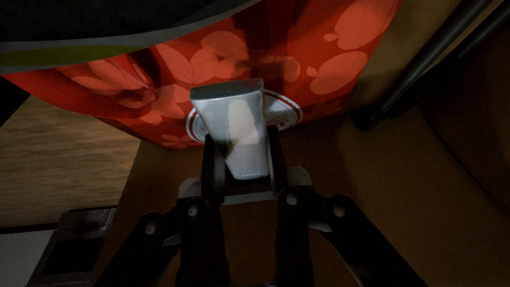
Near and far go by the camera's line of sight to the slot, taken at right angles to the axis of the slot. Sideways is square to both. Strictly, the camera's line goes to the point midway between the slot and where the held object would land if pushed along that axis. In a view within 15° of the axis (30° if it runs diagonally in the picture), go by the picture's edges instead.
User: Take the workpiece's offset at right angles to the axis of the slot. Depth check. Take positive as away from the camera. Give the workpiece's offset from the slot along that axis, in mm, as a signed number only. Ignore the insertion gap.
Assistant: +1
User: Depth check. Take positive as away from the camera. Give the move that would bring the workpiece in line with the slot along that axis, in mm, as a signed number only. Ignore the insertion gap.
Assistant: -1
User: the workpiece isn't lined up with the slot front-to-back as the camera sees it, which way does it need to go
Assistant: forward, toward the camera
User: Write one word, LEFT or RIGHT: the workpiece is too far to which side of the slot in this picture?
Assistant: RIGHT
